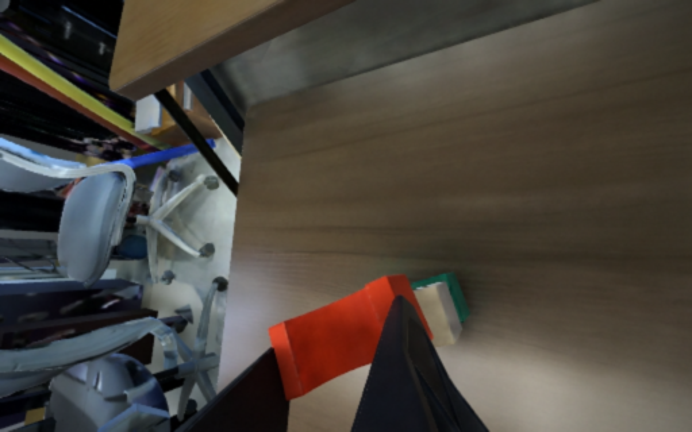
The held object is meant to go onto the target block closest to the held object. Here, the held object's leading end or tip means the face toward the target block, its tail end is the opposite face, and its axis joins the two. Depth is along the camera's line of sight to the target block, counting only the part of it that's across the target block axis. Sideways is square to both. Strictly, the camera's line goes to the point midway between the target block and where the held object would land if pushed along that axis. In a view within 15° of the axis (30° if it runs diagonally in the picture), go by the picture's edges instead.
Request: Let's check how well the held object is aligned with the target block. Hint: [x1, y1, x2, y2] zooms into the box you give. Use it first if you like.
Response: [260, 192, 500, 432]
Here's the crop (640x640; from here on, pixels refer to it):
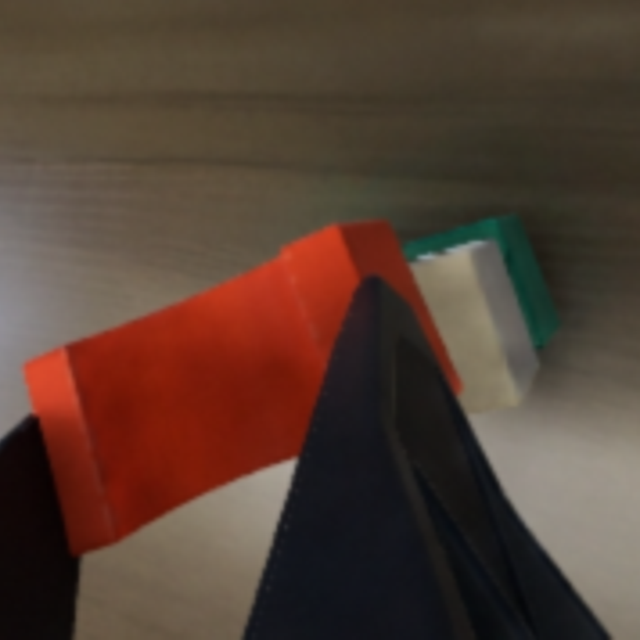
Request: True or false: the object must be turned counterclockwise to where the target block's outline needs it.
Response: False
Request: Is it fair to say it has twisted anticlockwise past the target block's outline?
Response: Yes
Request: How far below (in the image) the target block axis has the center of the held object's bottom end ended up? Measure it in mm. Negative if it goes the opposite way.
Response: -5.3
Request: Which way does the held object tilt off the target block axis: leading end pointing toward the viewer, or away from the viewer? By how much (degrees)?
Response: 4° away
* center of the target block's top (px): [347, 356]
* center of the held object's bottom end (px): [272, 358]
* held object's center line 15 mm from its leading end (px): [236, 375]
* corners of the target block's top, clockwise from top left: [208, 313], [469, 246], [524, 409], [240, 453]
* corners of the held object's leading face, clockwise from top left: [118, 333], [387, 215], [465, 390], [165, 492]
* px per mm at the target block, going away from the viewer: 4.4
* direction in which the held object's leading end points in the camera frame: [0.44, 0.17, 0.88]
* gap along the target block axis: 25.9 mm
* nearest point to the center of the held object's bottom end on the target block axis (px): [293, 384]
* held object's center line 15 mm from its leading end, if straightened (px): [230, 377]
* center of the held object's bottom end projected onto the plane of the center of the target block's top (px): [328, 334]
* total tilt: 4°
